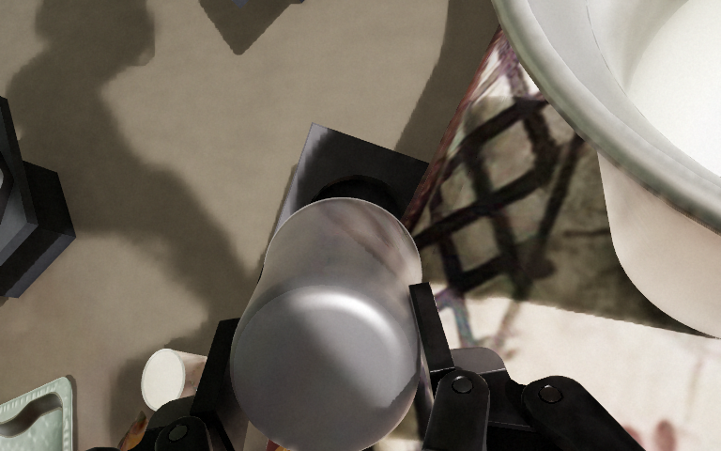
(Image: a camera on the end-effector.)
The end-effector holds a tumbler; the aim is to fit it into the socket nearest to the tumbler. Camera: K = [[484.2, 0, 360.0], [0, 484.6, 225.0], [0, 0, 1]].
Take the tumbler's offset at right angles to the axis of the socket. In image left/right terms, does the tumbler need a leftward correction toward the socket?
No

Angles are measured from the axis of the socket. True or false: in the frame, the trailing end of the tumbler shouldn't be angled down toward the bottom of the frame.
True

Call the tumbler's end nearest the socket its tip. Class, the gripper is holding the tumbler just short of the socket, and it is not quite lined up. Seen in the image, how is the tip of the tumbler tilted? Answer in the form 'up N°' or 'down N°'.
up 8.3°

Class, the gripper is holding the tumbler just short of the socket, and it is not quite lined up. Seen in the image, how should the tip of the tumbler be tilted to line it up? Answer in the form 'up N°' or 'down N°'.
down 8.3°

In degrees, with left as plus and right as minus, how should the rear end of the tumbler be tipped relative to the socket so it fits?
-5.4°

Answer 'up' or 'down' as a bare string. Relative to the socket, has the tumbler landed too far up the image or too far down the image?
down

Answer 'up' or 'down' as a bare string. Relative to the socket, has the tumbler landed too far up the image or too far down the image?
down
